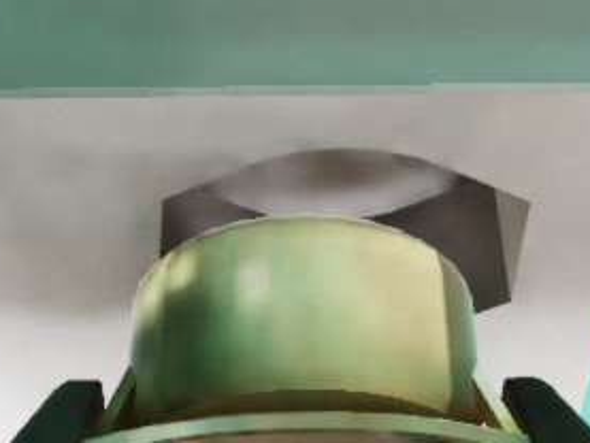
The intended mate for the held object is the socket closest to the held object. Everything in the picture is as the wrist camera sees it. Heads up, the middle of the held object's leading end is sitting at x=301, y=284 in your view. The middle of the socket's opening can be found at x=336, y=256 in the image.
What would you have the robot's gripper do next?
Tilt the held object's rear end 5° toward the camera, pivoting on its leading end. Shift the held object 2.9 mm right and 2.2 mm away from the camera. Then slide it straight in.
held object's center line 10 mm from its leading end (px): x=303, y=407
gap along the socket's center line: 4.0 mm
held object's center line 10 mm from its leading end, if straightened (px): x=304, y=401
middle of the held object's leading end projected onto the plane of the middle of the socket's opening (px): x=300, y=242
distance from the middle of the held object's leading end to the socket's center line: 3.6 mm
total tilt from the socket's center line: 5°
